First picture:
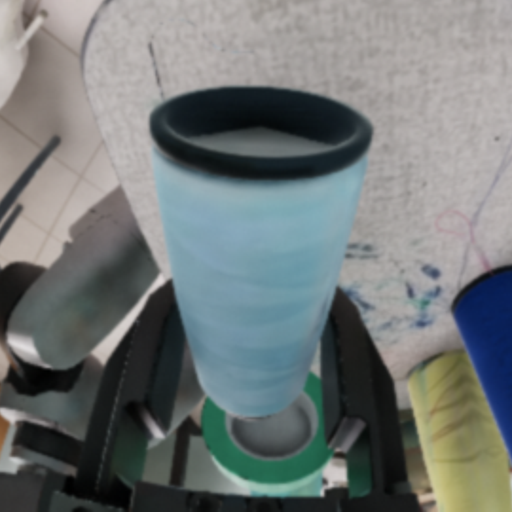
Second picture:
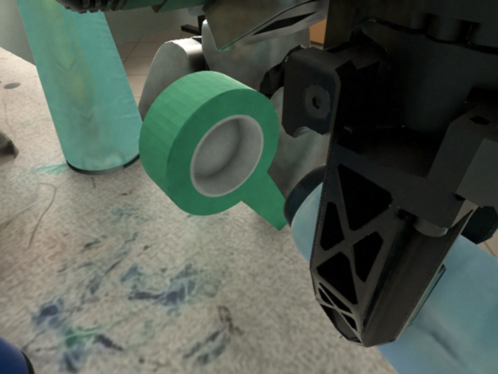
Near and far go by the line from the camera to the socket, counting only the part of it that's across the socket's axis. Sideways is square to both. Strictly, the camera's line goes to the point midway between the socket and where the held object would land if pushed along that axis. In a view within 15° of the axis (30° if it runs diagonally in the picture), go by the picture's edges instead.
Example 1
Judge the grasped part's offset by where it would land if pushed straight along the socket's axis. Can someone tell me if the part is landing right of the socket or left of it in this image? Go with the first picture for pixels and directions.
It's landing left of it.
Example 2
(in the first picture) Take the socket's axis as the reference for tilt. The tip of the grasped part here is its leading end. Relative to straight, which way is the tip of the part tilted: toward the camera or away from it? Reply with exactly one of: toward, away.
toward
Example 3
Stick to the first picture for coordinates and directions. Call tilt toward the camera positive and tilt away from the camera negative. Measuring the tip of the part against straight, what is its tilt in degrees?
+9°
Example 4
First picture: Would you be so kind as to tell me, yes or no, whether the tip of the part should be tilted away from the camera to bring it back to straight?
Yes
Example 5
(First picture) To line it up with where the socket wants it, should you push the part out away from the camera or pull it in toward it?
Push out
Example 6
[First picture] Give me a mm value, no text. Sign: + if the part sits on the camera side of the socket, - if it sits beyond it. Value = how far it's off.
3.3
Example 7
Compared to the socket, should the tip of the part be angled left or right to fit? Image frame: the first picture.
Right.
